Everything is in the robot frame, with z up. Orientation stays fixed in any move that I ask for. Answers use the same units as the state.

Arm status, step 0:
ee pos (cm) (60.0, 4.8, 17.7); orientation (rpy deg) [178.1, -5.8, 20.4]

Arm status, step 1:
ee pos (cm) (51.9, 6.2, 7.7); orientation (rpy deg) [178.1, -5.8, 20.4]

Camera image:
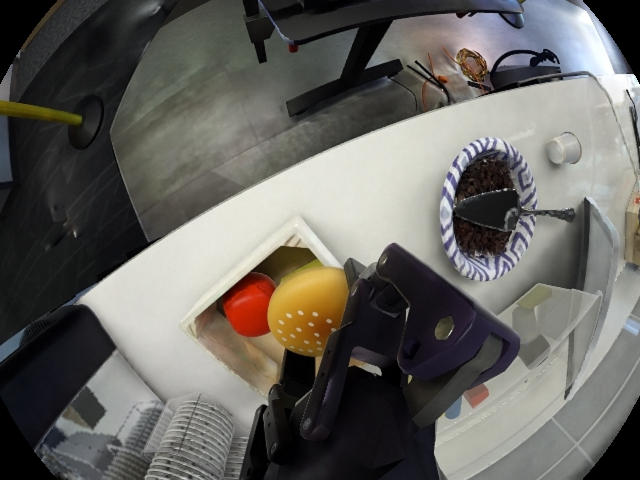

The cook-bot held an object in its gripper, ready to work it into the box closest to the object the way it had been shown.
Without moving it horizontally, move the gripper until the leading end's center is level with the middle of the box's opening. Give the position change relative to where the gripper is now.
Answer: (0.0, 0.0, -1.9)

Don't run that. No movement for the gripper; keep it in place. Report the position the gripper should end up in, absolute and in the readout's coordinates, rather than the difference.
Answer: (51.9, 6.2, 7.7)

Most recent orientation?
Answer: [178.1, -5.8, 20.4]

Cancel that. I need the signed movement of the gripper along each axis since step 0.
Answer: (-8.1, 1.4, -10.0)
